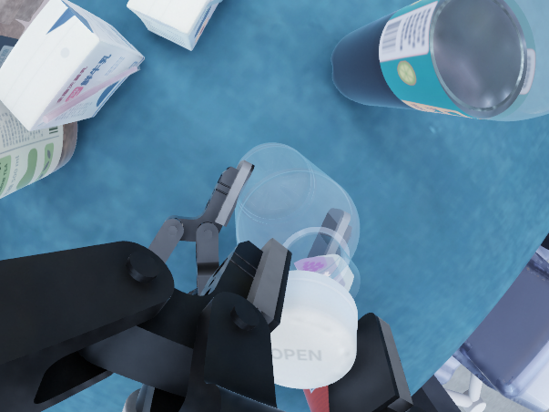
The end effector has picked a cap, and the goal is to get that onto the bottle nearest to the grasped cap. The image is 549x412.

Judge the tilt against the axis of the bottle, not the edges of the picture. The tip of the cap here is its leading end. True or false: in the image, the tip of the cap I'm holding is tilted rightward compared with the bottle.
True

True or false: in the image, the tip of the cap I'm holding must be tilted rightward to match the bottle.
False

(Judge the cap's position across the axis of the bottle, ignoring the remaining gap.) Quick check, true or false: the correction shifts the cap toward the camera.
False

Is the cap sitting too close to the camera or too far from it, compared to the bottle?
Too close
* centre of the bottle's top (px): (314, 263)
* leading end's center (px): (302, 315)
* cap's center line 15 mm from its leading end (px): (296, 349)
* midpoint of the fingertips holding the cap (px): (310, 314)
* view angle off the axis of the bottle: 30°
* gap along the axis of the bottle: 35 mm
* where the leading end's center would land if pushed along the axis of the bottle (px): (284, 264)
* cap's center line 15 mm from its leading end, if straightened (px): (313, 345)
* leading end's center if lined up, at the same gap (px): (340, 312)
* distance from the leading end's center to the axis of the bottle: 12 mm
